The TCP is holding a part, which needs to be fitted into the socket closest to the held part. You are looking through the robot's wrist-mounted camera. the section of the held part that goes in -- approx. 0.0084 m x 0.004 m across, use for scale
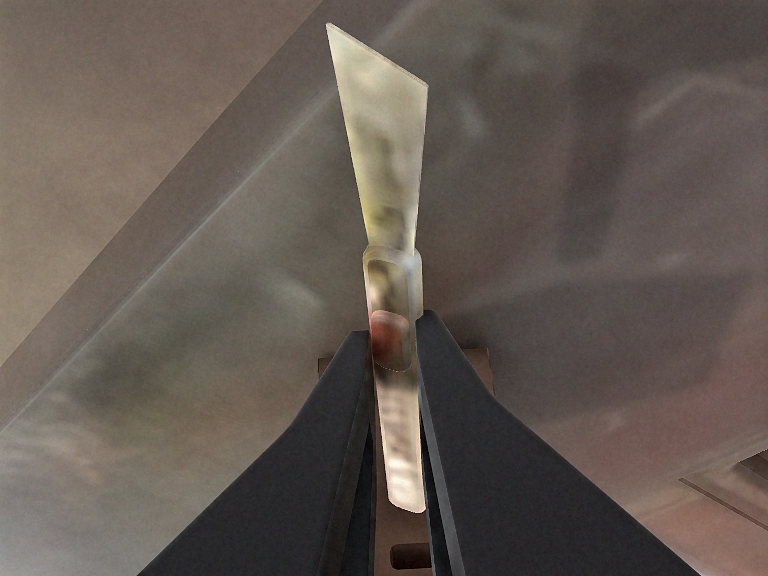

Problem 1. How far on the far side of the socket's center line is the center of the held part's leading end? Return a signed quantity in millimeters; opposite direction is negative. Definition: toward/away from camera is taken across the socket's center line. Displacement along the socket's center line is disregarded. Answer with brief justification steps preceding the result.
Leading end at (409, 503), socket at (413, 555)
Gap along the axis ≈ 13.1 mm
Pushed straight in, it lands at (411, 531)
Its miss has a component of 24.1 px further from the camera
Scale that way ≈ 4.38 px/mm
Offset = 24.1 / 4.38 = 5.5 mm
Final answer: 5.5
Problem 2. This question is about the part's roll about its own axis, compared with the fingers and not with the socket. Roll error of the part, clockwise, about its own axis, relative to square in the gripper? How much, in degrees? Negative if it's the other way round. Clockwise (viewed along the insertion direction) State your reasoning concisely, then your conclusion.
Across its leading end, its midline runs from (392, 498) to (426, 509)
Square in the fingers, that would run from (391, 504) to (427, 503)
So it's rolled about 22° clockwise
Final answer: 22
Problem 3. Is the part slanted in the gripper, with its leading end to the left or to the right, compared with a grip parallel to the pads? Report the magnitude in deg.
0 deg
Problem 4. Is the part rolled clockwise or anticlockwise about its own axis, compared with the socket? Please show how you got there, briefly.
Across its leading end, its midline runs from (392, 498) to (426, 509)
Matched to the socket, that would run from (391, 504) to (427, 502)
So it's rolled about 23° clockwise
Final answer: clockwise
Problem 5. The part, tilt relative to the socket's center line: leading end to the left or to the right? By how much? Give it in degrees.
0 deg
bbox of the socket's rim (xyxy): [389, 542, 437, 569]
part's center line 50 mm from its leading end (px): (398, 357)
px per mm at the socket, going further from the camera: 4.5
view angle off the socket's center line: 24 deg
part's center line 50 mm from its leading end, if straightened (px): (398, 357)
